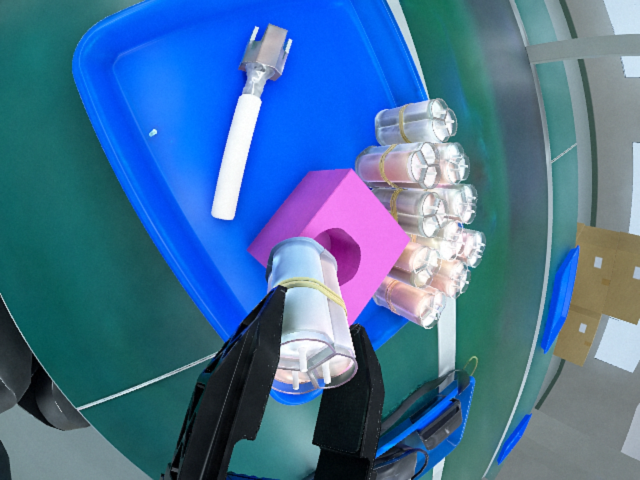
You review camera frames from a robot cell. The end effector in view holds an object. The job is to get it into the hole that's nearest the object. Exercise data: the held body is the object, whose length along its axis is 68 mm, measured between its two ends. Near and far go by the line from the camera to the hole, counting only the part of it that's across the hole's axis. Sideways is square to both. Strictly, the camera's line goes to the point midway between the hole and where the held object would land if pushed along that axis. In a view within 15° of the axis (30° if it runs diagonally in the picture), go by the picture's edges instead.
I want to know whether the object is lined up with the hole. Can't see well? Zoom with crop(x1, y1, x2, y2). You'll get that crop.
crop(150, 120, 500, 470)
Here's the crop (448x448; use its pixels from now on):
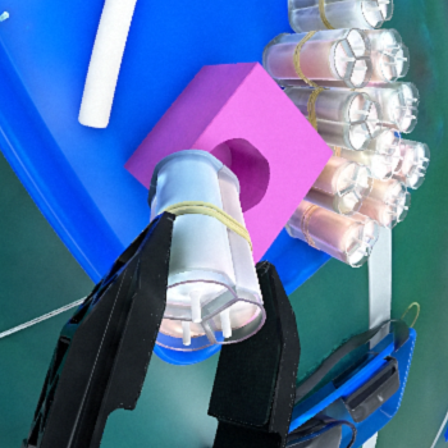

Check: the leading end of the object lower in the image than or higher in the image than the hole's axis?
lower

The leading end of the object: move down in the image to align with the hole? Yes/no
no

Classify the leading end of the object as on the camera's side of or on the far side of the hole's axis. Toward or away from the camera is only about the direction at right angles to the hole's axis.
camera's side

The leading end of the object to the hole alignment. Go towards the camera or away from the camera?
away

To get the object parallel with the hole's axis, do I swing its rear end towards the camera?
no

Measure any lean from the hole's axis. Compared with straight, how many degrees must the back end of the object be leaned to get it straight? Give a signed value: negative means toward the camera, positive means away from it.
+9°

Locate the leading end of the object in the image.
(192, 190)

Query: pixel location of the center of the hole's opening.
(235, 179)

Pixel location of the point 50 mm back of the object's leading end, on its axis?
(199, 284)

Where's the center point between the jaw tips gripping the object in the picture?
(220, 240)

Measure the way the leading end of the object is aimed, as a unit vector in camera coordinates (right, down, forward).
[-0.10, -0.48, 0.87]

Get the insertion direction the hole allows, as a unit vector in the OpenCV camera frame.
[-0.47, -0.18, 0.87]

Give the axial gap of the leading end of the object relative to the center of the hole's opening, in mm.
9.4 mm

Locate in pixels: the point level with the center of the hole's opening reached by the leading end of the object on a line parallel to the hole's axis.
(183, 185)
